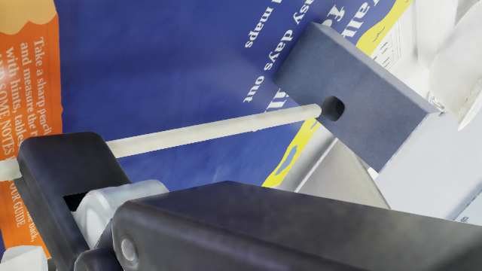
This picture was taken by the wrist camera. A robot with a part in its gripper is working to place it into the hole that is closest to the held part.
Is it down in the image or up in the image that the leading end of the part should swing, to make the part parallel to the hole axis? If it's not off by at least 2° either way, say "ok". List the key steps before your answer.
Leading end at (316, 110)
50 mm back along its center line: (236, 125)
If it were straight, that would be at (254, 115)
The difference has a component of 8.7 px down in the image
At about 2.86 px/mm, that's 8.7 / 2.86 = 3.0 mm
Its tail end leans asin(3.0 / 50) = 3° that way, so its leading end points up in the image
Answer: Down
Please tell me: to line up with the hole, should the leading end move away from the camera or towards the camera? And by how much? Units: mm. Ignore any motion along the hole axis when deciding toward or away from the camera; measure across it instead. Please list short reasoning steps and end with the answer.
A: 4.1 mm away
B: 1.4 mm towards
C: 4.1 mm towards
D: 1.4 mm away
Leading end at (316, 110), hole at (332, 108)
Gap along the axis ≈ 7.9 mm
Pushed straight in, it lands at (323, 109)
Its miss has a component of 8.8 px away from the camera
Scale that way ≈ 2.14 px/mm
Offset = 8.8 / 2.14 = 4.1 mm
Answer: C
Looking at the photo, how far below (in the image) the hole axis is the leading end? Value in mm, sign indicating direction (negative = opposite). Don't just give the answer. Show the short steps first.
Leading end at (316, 110), hole at (332, 108)
Gap along the axis ≈ 7.9 mm
Pushed straight in, it lands at (323, 109)
Its miss has a component of 0.6 px down in the image
Scale that way ≈ 2.3 px/mm
Offset = 0.6 / 2.3 = 0.3 mm
Answer: +0.3
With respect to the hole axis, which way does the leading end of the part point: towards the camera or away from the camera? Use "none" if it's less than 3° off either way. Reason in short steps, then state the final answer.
Leading end at (316, 110)
50 mm back along its center line: (236, 125)
If it were straight, that would be at (254, 115)
The difference has a component of 20.7 px away from the camera
At about 2.41 px/mm, that's 20.7 / 2.41 = 8.6 mm
Its tail end leans asin(8.6 / 50) = 10° that way, so its leading end points towards the camera
Answer: Towards
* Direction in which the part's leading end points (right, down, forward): [0.67, -0.14, 0.73]
